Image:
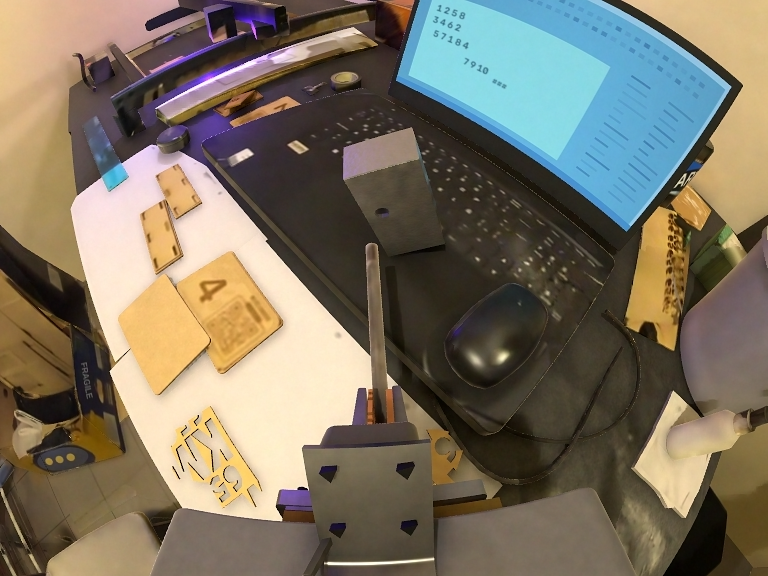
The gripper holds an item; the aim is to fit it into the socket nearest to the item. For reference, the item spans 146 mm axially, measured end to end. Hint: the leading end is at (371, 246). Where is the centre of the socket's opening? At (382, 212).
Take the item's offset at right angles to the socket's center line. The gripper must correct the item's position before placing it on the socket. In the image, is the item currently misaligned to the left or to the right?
To the left
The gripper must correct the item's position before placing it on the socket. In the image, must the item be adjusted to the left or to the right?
To the right
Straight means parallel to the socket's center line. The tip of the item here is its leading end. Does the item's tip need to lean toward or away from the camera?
It needs to lean toward the camera.
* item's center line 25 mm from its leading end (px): (373, 277)
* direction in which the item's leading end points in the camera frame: [-0.06, -0.83, 0.55]
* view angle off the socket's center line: 49 degrees
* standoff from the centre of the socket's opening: 31 mm
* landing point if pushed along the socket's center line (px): (369, 211)
